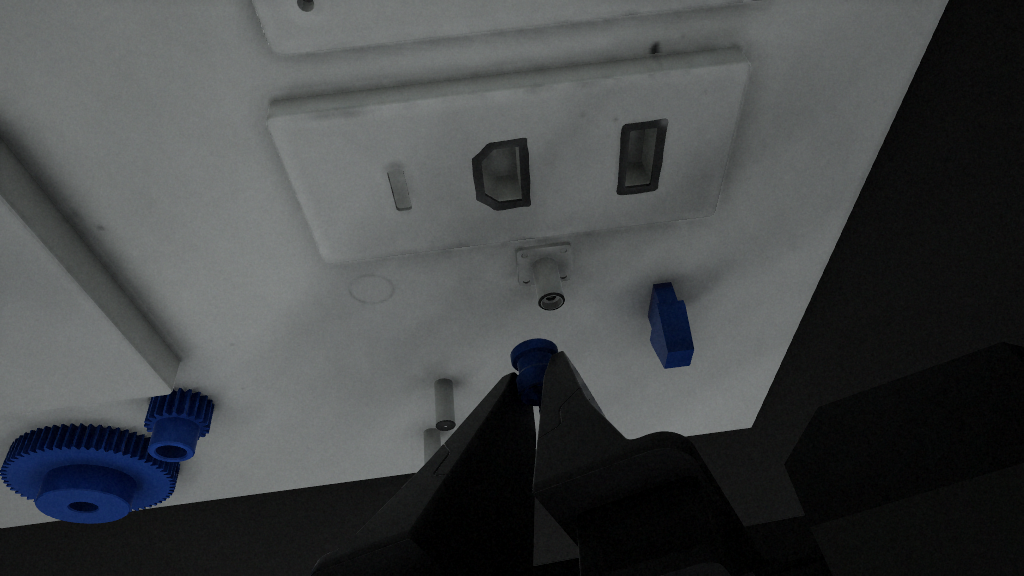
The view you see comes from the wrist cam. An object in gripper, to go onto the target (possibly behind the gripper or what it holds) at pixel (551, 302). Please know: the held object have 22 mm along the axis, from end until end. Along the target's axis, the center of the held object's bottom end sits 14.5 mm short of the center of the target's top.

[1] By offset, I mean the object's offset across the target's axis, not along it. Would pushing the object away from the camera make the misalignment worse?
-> Yes
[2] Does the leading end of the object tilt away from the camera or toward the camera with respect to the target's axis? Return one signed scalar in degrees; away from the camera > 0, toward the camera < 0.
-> -1
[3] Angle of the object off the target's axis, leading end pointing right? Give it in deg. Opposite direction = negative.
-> -1
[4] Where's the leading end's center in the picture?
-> (533, 351)
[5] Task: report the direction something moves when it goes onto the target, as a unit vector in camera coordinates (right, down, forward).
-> [-0.11, -0.75, 0.65]
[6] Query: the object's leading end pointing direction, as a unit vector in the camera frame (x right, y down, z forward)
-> [-0.14, -0.76, 0.64]
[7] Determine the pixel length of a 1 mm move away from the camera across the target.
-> 2.0
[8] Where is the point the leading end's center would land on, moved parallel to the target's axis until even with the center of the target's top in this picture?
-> (527, 314)
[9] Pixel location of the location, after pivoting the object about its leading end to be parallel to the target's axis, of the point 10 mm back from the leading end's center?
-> (538, 379)
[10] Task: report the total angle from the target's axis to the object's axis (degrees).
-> 2°
